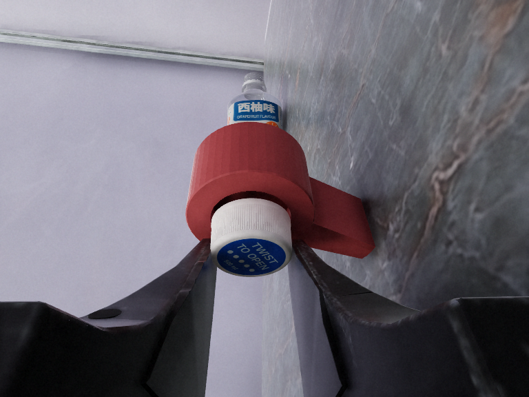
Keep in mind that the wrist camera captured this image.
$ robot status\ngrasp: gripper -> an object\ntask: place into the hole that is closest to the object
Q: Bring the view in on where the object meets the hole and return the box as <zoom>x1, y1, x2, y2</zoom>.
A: <zoom>170, 140, 340, 310</zoom>
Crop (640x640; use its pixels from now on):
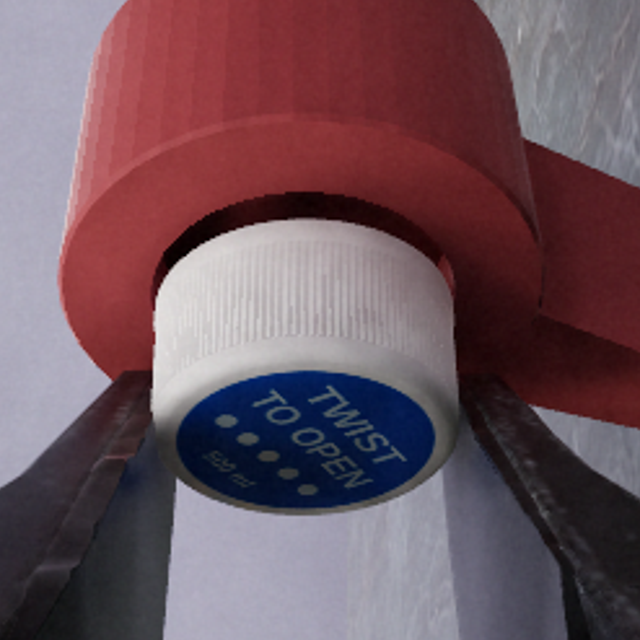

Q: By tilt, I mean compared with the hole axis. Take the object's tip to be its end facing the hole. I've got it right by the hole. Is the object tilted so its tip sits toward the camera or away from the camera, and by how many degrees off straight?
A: Tip toward the camera, 3.8°

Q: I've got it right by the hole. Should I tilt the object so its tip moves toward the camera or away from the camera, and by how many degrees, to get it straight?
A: Tip away from the camera, 3.8°

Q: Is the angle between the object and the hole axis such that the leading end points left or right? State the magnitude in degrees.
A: Right, 0.1°
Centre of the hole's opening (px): [303, 301]
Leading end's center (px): [304, 314]
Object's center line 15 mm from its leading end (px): [306, 439]
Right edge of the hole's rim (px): [454, 298]
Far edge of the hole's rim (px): [304, 394]
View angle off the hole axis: 48.6°
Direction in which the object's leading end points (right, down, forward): [-0.03, -0.76, 0.65]
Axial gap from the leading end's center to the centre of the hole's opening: 2.0 mm
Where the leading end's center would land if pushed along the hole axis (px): [304, 300]
